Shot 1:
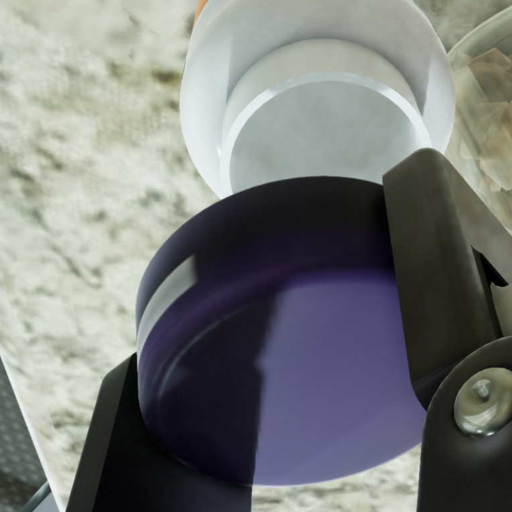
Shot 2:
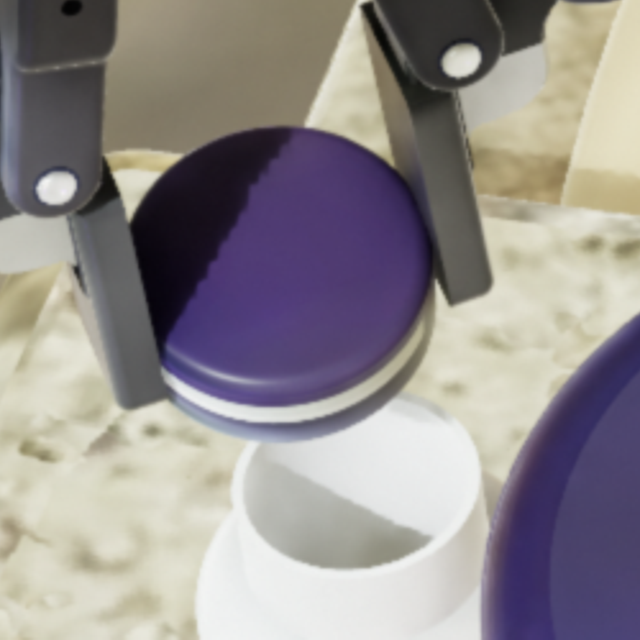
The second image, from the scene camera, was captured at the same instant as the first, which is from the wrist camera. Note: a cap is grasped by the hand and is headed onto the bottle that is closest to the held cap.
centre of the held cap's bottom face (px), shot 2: (283, 309)
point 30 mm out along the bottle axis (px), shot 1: (343, 281)
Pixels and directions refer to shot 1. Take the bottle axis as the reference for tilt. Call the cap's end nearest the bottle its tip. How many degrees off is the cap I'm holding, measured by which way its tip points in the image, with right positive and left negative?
-7°
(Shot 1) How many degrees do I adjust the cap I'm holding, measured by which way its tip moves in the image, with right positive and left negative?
7°
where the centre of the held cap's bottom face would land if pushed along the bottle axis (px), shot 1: (289, 175)
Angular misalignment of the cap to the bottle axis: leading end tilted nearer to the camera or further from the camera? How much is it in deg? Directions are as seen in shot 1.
12 deg nearer
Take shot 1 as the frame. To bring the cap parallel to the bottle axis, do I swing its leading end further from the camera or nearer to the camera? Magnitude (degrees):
12 deg further
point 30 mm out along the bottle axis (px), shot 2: (329, 331)
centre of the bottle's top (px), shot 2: (355, 480)
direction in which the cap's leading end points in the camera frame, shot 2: [0.08, 0.53, 0.84]
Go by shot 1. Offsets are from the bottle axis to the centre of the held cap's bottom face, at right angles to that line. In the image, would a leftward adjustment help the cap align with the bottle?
No
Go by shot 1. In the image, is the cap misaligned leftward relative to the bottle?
Yes
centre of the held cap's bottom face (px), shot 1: (297, 298)
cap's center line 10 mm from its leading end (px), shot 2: (278, 271)
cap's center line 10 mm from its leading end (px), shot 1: (313, 361)
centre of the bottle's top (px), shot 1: (326, 172)
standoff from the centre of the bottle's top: 32.9 mm
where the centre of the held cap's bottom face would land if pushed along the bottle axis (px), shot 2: (314, 473)
